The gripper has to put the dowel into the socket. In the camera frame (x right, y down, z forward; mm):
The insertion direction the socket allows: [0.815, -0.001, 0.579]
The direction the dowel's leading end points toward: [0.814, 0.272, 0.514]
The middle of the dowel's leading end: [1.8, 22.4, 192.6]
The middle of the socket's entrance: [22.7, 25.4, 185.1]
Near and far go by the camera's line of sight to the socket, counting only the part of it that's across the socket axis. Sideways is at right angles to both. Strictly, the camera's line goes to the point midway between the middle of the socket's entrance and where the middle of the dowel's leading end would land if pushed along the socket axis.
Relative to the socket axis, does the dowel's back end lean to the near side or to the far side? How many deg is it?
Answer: 0°
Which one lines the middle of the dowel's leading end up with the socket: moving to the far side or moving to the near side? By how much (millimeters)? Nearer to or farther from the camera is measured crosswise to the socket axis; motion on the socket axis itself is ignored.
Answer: 17.5 mm to the near side
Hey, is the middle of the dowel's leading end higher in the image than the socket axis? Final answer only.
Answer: Yes
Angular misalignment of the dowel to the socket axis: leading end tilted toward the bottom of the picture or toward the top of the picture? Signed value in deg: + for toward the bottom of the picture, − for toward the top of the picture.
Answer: 16
